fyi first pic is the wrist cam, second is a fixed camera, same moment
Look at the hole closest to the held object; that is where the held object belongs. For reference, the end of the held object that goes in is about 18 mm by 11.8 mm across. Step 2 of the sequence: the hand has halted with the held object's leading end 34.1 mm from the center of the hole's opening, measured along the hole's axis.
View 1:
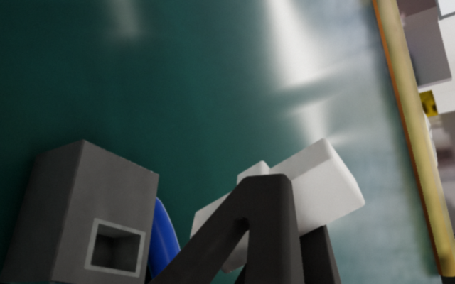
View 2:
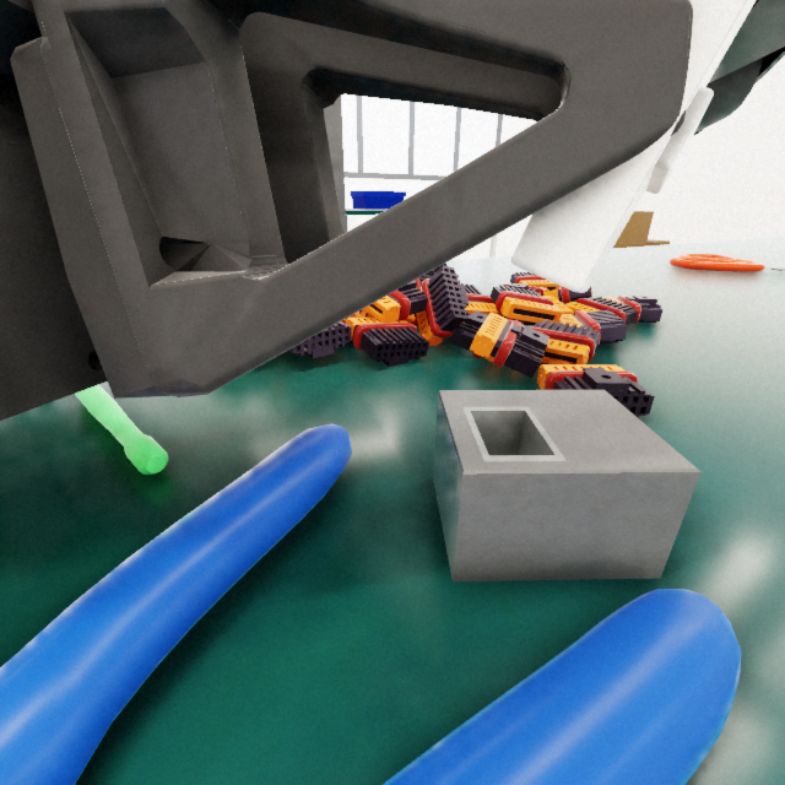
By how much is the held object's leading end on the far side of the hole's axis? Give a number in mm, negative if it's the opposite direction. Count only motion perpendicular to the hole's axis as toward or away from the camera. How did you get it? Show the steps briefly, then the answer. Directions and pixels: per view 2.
View 2: leading end at (550, 279), hole at (508, 430)
View 1: leading end at (208, 243), hole at (117, 248)
Let g be the gap along the axis, d the offset away from view 2's camera, and s the offset to the right in view 2
s ≈ 3.4 mm
In view 2 it looks 26.8 mm out along the axis: 0.88 g + 0.48 d - 0.01 s = 26.8
In view 1 it looks 27.6 mm out along the axis: 0.65 g - 0.63 d + 0.43 s = 27.6
Solving: g = 34.0 mm, d = -6.4 mm
Answer: -6.4

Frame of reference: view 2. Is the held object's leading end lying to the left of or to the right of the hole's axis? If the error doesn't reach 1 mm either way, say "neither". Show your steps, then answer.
Leading end at (550, 279), hole at (508, 430)
Gap along the axis ≈ 34.1 mm
Pushed straight in, it lands at (523, 448)
Its miss has a component of 16.6 px right
Scale that way ≈ 4.89 px/mm
Offset = 16.6 / 4.89 = 3.4 mm
Answer: right

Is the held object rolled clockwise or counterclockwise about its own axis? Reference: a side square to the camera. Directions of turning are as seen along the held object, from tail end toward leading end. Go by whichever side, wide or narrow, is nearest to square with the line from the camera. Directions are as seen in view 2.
clockwise

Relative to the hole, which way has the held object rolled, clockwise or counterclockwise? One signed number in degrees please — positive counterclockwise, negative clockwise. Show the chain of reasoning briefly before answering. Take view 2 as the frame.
Across its leading end, its midline runs from (519, 266) to (582, 294)
Matched to the hole, that would run from (520, 267) to (579, 292)
So it's rolled about 31° clockwise
Answer: -31

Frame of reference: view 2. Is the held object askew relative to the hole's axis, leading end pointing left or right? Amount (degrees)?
left, 20°

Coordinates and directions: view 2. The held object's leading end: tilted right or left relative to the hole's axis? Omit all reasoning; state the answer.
left

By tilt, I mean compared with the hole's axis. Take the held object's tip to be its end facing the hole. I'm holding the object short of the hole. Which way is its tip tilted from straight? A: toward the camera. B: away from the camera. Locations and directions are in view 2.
A

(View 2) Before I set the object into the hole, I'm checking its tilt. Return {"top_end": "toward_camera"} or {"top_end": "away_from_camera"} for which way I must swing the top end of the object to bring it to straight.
{"top_end": "toward_camera"}

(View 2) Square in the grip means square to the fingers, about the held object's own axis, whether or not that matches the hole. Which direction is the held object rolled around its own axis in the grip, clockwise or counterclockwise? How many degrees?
clockwise, 16°
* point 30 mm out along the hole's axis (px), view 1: (184, 243)
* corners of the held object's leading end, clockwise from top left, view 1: (193, 212), (227, 248), (224, 275), (187, 238)
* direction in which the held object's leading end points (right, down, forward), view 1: [-0.80, 0.51, 0.32]
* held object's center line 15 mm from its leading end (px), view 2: (598, 189)
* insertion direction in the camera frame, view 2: [-0.01, 0.91, 0.42]
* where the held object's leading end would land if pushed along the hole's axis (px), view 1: (133, 249)

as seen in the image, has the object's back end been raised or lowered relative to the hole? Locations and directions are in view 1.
it's been raised.

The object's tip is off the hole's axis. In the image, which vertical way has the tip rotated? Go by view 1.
Down
